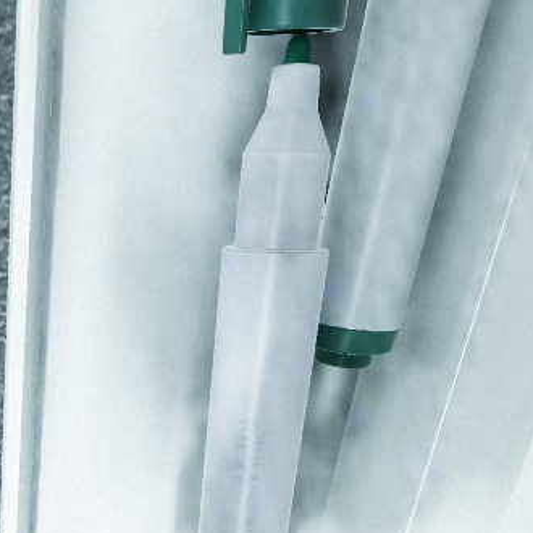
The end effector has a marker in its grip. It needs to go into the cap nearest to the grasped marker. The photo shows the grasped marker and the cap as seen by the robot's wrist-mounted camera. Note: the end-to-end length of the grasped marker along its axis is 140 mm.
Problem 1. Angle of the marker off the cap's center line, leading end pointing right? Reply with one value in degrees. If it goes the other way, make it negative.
1

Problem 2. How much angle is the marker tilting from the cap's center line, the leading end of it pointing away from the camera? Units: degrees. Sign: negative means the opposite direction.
5

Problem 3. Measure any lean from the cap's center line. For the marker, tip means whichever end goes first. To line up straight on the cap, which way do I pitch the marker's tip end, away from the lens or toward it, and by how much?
Toward the lens, 5°

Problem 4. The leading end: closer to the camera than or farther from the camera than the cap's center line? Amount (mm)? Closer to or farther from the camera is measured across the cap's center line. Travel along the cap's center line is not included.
Unclear from this view: probably between 10.0 mm closer and 8.0 mm farther. A closer look or another angle would help.

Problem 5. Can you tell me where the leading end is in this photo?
(300, 35)

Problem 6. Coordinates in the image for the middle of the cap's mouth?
(286, 31)

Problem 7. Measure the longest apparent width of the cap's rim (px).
91 px

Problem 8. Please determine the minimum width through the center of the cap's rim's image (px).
5 px

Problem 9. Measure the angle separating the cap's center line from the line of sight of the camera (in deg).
87 degrees

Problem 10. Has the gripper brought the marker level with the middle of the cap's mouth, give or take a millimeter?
Yes

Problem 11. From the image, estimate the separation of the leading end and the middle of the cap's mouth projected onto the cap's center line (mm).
0.8 mm

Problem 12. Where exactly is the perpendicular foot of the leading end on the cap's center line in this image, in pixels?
(285, 37)

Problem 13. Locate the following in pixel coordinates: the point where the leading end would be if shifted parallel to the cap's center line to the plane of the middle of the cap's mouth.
(300, 29)
